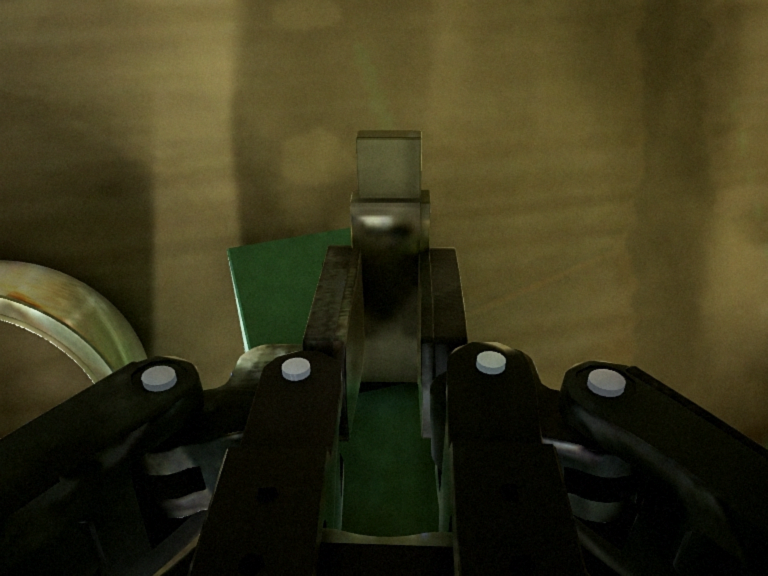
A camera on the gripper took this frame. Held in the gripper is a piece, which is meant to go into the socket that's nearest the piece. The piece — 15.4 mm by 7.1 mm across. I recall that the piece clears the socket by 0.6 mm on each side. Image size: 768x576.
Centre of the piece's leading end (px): (391, 374)
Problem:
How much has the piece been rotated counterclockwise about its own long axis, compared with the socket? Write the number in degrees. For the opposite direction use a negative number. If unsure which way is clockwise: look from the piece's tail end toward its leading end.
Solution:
-18.9
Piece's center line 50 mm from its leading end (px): (390, 164)
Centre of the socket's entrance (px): (384, 374)
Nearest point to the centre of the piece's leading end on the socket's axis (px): (384, 372)
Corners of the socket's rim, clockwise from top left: (343, 369), (412, 354), (424, 379), (353, 395)
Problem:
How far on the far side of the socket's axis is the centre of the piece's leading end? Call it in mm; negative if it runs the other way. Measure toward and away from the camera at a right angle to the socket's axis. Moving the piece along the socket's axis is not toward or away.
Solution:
-0.5
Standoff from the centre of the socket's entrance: 0.5 mm
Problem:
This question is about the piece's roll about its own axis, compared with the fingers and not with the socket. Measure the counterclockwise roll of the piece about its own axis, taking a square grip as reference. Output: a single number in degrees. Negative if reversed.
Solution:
-0.5
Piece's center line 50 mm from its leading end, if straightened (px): (391, 178)
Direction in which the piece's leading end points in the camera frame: [0.01, 0.85, 0.52]
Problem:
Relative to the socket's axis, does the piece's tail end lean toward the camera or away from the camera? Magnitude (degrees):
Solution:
Away, 6.7°
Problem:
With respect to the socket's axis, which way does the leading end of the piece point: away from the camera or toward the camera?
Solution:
Toward
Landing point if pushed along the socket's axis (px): (391, 376)
